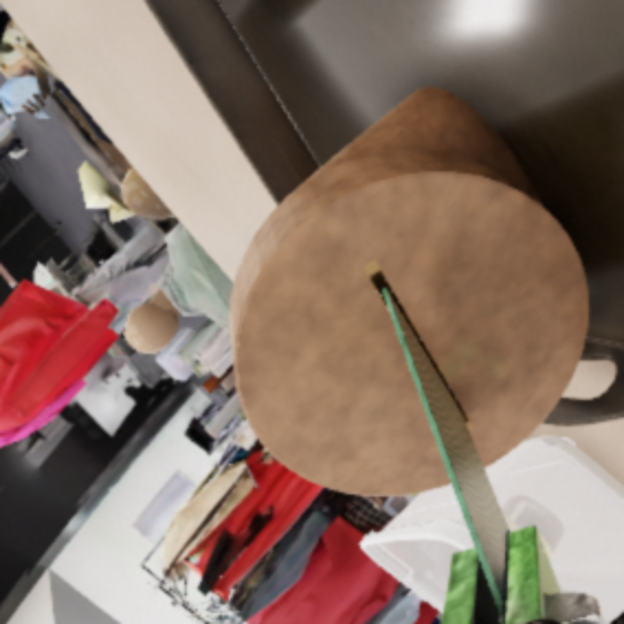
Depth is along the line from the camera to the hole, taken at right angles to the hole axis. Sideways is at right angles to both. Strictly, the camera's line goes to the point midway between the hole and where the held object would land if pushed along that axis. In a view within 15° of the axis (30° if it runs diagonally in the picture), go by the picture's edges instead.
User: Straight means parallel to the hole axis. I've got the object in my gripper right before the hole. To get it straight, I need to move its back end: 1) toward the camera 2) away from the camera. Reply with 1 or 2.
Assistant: 1
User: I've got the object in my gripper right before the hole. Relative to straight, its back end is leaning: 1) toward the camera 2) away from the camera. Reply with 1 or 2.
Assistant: 2
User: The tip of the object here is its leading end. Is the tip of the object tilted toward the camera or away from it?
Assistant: toward
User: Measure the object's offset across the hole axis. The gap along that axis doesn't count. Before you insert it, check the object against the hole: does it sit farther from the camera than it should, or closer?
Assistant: Closer
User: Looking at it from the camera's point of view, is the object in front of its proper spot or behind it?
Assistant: front
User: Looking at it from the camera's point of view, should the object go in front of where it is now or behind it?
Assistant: behind
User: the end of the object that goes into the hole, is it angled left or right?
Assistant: right
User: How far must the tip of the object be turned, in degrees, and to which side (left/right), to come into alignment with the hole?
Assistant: 7 degrees, left
